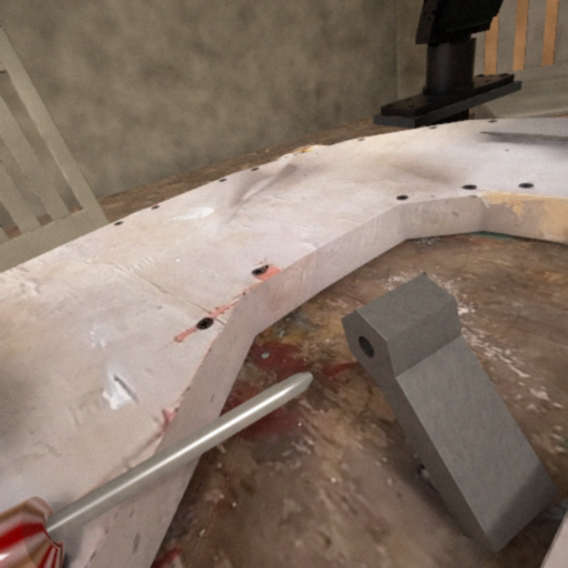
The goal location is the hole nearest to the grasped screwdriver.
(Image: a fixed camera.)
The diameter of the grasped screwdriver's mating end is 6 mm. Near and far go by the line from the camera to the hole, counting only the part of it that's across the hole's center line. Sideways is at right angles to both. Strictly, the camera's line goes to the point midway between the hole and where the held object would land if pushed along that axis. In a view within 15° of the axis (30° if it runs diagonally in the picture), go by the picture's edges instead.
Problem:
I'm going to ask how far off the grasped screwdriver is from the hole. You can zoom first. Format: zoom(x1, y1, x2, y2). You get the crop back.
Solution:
zoom(230, 240, 430, 440)
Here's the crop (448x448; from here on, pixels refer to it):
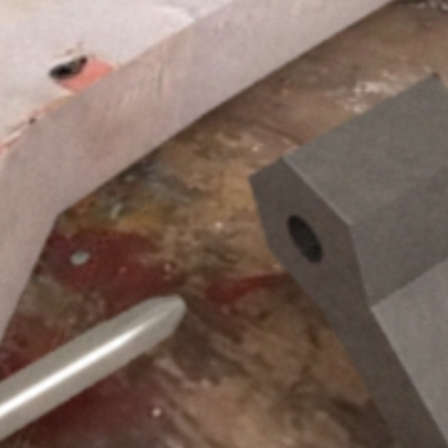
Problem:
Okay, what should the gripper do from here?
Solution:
Shift the grasped screwdriver 1 mm down in the image and 2 mm away from the camera. Then slide it straight in.
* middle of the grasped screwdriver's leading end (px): [183, 302]
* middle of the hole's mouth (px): [304, 239]
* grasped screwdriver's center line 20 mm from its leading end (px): [48, 382]
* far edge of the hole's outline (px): [295, 244]
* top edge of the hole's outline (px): [290, 215]
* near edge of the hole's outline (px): [315, 233]
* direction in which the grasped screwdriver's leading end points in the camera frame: [0.85, -0.42, 0.31]
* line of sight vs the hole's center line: 65 deg
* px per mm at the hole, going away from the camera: 3.0
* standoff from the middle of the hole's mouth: 21 mm
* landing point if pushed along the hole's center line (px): [307, 228]
